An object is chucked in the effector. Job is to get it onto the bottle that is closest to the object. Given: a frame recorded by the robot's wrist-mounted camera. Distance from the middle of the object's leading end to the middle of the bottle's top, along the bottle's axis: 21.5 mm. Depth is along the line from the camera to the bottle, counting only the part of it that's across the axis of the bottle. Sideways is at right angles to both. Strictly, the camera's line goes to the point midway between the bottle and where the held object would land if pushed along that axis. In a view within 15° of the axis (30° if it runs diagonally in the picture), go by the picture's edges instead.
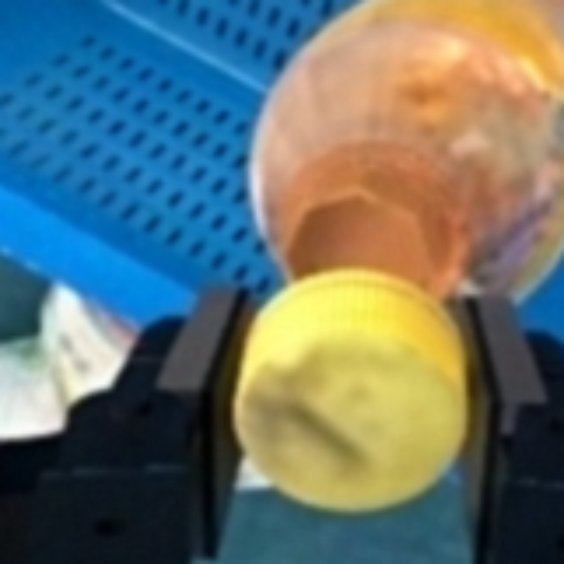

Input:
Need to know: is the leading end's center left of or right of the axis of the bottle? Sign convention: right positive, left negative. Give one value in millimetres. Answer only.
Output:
7.5
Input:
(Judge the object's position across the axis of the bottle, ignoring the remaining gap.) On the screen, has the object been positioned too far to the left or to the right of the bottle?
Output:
It has been positioned too far to the right.
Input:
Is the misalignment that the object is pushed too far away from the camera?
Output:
Yes
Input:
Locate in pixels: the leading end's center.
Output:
(354, 366)
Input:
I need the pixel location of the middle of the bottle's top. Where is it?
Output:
(354, 264)
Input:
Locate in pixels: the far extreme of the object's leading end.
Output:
(307, 445)
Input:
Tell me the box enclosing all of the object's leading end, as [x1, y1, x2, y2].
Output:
[244, 269, 465, 454]
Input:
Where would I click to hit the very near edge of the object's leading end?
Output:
(406, 280)
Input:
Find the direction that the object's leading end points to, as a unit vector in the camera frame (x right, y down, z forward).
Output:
[0.00, -0.52, 0.85]
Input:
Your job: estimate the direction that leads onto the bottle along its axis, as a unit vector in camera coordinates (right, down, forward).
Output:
[0.21, -0.41, 0.89]
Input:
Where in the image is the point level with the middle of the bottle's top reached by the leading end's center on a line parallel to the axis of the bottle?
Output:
(386, 305)
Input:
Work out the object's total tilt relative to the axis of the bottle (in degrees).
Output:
14°
